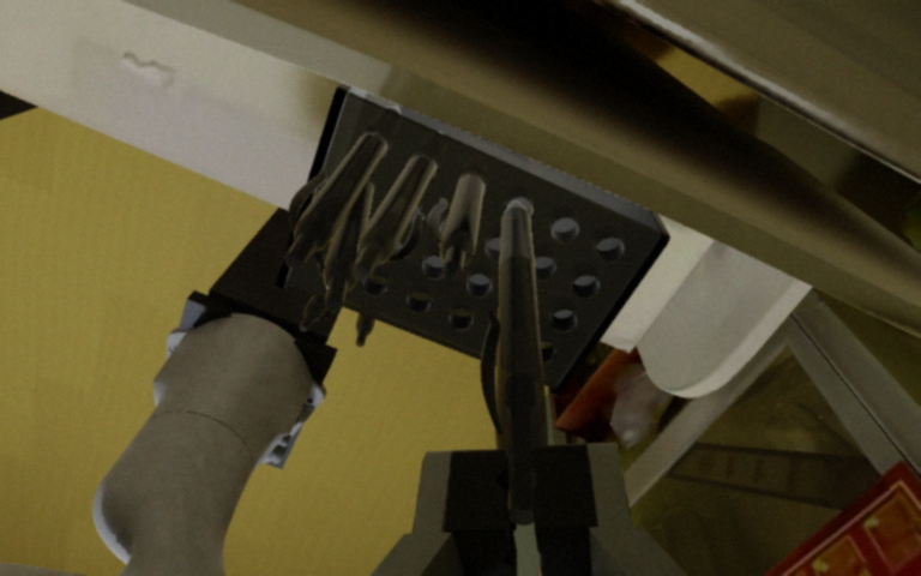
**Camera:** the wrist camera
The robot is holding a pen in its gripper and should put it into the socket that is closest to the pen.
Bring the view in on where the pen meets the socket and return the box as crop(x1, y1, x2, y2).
crop(460, 120, 580, 240)
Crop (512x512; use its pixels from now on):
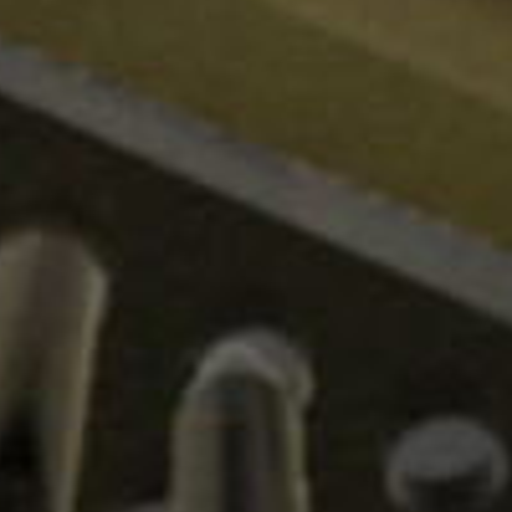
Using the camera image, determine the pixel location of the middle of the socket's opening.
[250, 385]
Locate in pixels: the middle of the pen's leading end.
[235, 359]
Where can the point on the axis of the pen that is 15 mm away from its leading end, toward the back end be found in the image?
[237, 424]
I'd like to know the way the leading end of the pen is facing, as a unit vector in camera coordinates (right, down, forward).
[0.07, -0.49, 0.87]
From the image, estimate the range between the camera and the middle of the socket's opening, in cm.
23.5 cm
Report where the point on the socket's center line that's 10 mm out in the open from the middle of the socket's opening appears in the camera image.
[254, 429]
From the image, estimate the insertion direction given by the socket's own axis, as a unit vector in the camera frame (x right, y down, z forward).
[0.06, -0.50, 0.86]
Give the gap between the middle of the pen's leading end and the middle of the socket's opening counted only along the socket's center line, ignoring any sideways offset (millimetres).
8.3
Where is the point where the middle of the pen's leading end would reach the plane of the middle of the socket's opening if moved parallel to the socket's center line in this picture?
[233, 325]
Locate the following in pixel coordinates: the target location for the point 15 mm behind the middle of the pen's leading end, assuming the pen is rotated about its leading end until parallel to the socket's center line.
[239, 427]
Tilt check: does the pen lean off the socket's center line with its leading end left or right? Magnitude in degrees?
0.8° right
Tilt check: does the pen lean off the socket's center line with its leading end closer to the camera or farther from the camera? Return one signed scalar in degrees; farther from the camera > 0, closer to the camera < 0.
1.1
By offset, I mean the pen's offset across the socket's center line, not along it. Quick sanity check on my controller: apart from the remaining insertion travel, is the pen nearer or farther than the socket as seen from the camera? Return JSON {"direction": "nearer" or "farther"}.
{"direction": "nearer"}
